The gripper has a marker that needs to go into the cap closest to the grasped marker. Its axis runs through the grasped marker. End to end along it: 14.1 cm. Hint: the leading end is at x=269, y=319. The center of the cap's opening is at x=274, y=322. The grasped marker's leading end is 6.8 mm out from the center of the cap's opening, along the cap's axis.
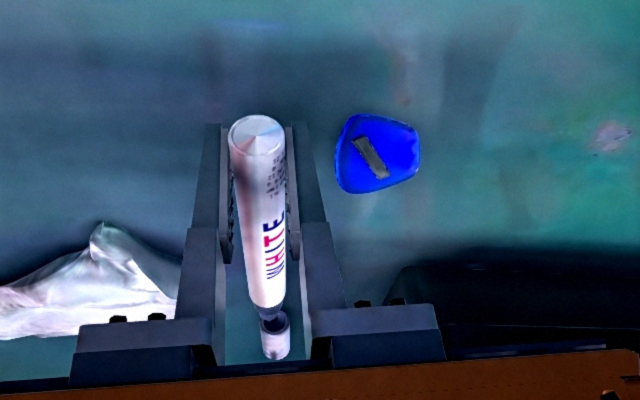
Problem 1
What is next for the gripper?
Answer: Tilt the marker's back end 9 deg away from the camera, pivoting on its leading end. Move the marker 2.5 mm right and 2.5 mm away from the camera. Then guide it straight in.
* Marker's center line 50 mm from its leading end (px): x=266, y=275
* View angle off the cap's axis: 30 deg
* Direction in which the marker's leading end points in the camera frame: [-0.05, 0.56, 0.83]
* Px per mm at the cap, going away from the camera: 1.7
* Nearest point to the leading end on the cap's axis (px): x=274, y=315
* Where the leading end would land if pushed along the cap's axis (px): x=270, y=326
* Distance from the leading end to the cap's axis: 3.5 mm
